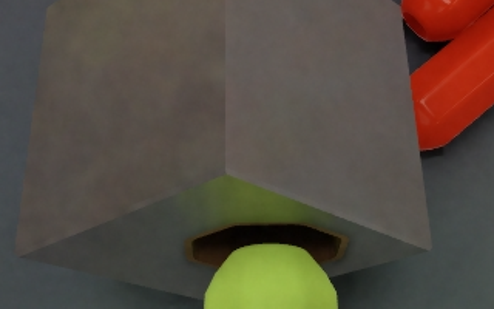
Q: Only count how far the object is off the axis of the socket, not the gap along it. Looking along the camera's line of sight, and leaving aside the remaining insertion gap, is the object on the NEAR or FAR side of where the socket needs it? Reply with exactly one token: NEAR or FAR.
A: NEAR
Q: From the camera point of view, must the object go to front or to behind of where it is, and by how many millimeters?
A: To behind, 1.9 mm
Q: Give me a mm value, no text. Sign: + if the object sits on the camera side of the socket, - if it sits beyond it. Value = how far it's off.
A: 1.9
